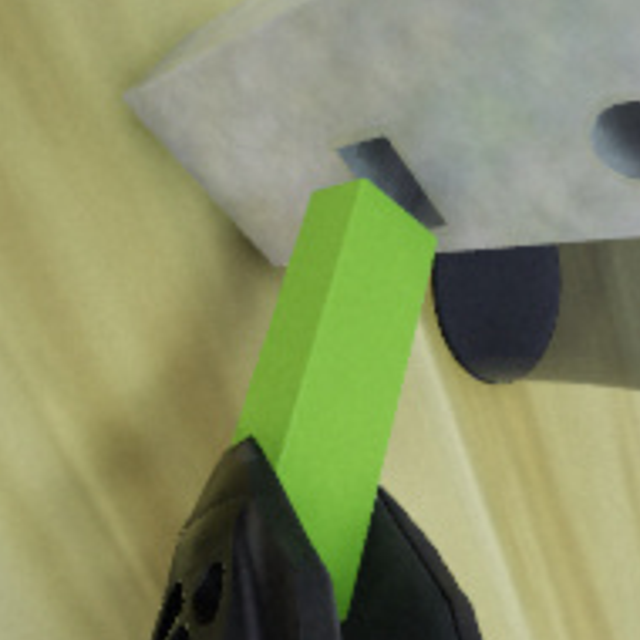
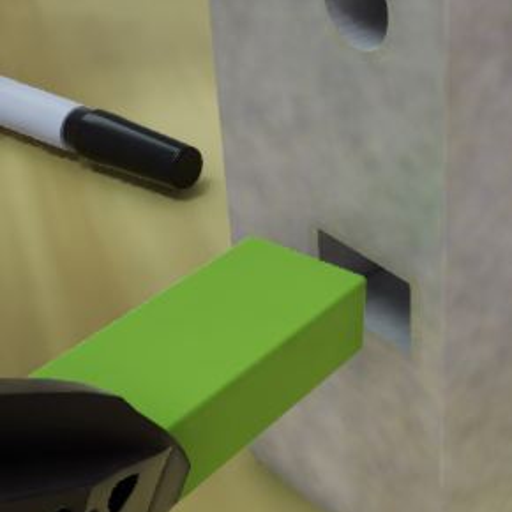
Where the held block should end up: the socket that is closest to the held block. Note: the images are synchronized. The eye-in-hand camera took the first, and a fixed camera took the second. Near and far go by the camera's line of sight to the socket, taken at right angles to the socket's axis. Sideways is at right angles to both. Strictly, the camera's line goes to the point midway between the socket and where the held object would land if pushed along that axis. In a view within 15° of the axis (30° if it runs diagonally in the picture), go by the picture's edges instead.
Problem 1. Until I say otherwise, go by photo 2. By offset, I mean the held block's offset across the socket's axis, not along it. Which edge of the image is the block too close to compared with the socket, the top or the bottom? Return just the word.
top

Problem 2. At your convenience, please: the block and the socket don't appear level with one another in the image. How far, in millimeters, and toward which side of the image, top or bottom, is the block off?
Toward the top, 4.4 mm

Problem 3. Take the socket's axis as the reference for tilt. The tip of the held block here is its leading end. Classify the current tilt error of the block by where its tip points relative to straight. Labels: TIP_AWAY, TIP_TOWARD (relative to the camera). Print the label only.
TIP_AWAY

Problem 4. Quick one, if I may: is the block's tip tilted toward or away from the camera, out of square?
Away

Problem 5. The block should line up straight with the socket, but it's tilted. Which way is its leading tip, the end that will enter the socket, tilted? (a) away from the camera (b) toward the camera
a

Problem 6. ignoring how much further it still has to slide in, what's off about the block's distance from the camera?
it's too close

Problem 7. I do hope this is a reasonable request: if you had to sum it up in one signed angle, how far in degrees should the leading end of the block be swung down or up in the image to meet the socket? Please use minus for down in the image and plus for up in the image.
-7°
